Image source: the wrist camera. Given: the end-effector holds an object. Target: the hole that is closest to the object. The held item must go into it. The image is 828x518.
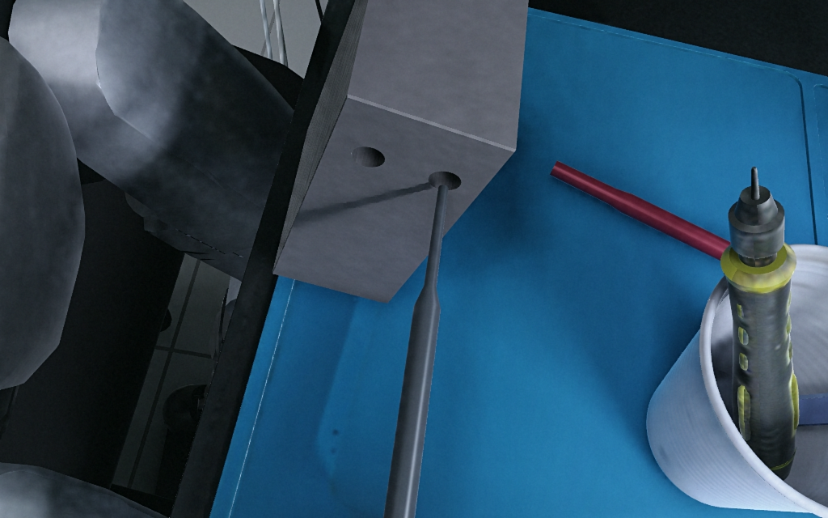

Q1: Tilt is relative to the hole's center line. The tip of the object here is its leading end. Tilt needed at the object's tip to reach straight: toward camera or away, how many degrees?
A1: Toward, 5.0°

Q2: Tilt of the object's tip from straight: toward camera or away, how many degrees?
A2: Away, 5.0°

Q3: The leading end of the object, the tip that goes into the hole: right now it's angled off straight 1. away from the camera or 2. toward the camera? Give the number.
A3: 1
